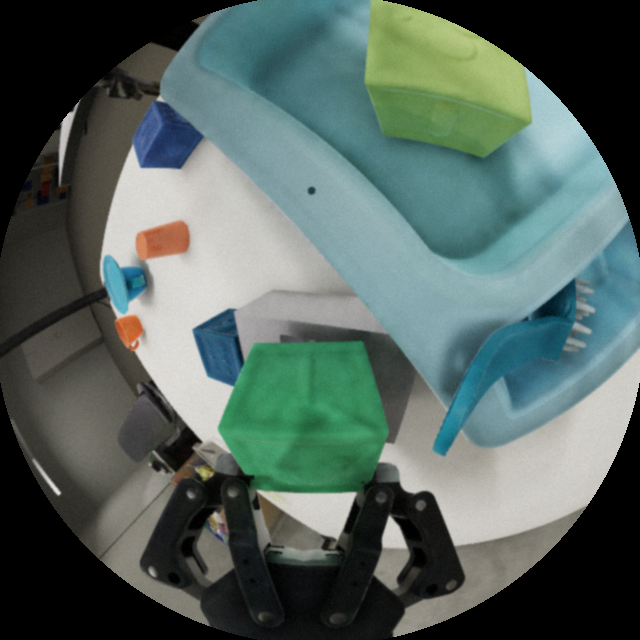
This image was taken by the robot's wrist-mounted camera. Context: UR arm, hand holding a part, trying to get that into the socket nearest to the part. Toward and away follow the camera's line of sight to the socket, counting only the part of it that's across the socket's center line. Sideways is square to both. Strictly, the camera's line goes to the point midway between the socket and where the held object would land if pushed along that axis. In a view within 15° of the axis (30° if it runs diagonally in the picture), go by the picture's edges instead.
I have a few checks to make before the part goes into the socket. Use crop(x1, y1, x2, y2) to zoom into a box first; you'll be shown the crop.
crop(210, 250, 480, 520)
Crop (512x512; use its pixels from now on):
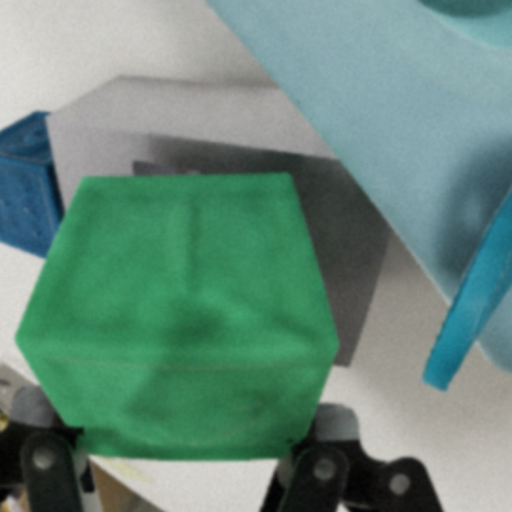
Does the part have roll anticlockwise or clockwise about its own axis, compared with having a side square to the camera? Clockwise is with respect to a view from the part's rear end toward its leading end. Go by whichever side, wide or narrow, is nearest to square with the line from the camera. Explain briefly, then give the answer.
Across its leading end, its midline runs from (98, 250) to (284, 248)
Square to the camera, that would run from (97, 243) to (283, 254)
So it's rolled about 5° anticlockwise
So: anticlockwise
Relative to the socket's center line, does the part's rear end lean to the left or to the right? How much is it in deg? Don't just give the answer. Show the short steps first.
Leading end at (190, 251)
50 mm back along its center line: (181, 408)
If it were straight, that would be at (98, 388)
The difference has a component of 80.3 px to the right
At about 4.77 px/mm, that's 80.3 / 4.77 = 16.8 mm
Its rear end leans asin(16.8 / 50) = 20° that way, so its leading end points to the left
So: right, 20 deg
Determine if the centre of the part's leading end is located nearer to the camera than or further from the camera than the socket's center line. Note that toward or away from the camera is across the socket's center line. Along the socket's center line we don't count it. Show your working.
Leading end at (190, 251), socket at (210, 241)
Gap along the axis ≈ 21.1 mm
Pushed straight in, it lands at (215, 211)
Its miss has a component of 28.1 px nearer to the camera
Scale that way ≈ 2.19 px/mm
Offset = 28.1 / 2.19 = 12.8 mm
So: nearer
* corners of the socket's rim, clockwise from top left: (131, 159), (296, 187), (282, 311), (148, 277)
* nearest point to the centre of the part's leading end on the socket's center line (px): (186, 281)
